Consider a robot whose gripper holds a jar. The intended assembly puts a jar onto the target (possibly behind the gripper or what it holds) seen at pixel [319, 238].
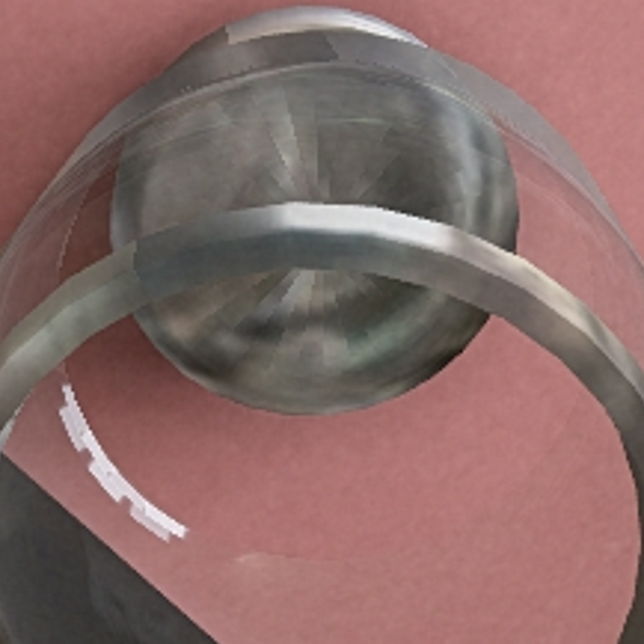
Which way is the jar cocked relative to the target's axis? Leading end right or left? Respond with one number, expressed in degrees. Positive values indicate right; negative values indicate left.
+6
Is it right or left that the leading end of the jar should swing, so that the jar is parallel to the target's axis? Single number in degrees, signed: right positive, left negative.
-6
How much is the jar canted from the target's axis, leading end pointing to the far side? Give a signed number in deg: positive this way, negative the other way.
+2
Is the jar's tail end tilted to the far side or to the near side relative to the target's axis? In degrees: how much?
near side, 2°
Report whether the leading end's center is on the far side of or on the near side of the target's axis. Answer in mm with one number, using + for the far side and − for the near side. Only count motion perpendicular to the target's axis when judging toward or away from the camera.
-8.1
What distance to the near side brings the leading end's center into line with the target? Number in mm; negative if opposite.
-8.1
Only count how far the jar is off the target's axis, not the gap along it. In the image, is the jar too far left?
Yes
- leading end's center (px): x=326, y=324
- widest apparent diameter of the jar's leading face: 563 px
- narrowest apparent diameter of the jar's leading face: 523 px
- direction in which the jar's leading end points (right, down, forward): [-0.01, -0.32, 0.95]
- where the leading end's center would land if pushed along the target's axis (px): x=295, y=196
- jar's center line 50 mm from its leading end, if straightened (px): x=374, y=520
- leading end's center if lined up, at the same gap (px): x=357, y=376
